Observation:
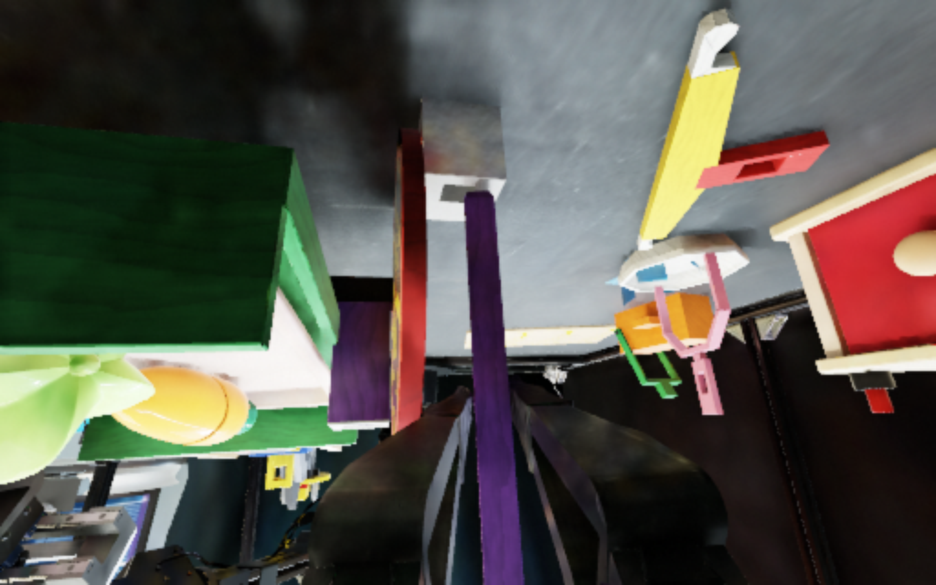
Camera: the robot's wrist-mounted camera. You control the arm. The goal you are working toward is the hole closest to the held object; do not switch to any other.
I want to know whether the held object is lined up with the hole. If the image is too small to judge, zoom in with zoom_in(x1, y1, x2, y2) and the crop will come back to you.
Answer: zoom_in(390, 120, 580, 310)
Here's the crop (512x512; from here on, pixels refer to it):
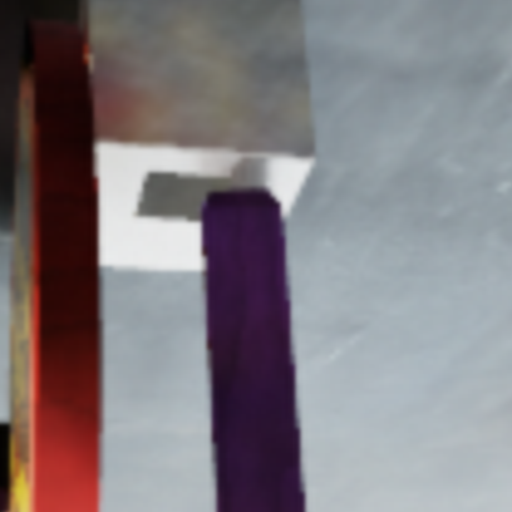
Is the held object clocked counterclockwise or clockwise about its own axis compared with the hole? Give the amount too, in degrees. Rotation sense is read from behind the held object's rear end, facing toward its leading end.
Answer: 14° counterclockwise
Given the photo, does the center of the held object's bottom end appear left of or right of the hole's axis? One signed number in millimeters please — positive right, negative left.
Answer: +8.7
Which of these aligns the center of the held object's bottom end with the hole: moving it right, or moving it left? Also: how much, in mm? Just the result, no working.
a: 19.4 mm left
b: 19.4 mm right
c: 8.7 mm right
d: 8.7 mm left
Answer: d
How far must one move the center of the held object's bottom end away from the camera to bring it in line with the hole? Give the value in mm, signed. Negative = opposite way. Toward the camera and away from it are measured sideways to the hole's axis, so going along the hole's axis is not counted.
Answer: +2.2
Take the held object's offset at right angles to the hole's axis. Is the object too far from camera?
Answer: No
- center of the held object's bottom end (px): (239, 203)
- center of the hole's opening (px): (182, 197)
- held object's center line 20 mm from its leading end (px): (247, 326)
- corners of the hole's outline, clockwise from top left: (146, 170), (233, 177), (215, 223), (134, 217)
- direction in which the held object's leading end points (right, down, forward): [-0.05, -0.96, 0.26]
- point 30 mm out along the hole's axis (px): (190, 377)
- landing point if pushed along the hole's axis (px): (238, 186)
